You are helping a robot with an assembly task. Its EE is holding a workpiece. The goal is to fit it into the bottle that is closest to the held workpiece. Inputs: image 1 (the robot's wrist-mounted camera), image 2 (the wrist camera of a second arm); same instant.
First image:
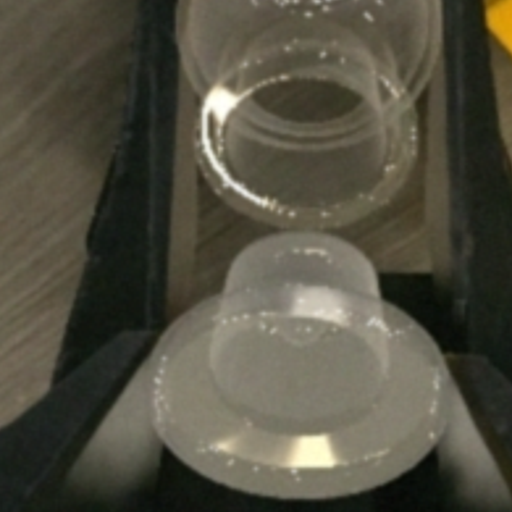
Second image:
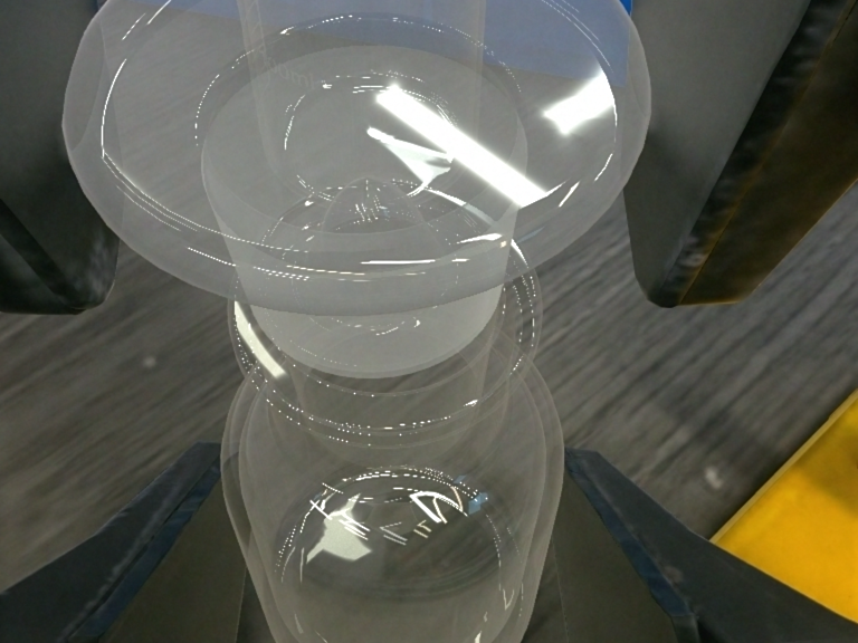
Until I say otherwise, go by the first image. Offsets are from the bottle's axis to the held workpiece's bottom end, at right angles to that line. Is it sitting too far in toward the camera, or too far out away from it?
Too far out away from it
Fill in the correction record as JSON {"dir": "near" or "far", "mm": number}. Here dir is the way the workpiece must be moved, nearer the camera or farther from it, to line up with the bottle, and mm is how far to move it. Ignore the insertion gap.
{"dir": "near", "mm": 11.3}
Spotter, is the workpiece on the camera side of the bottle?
No
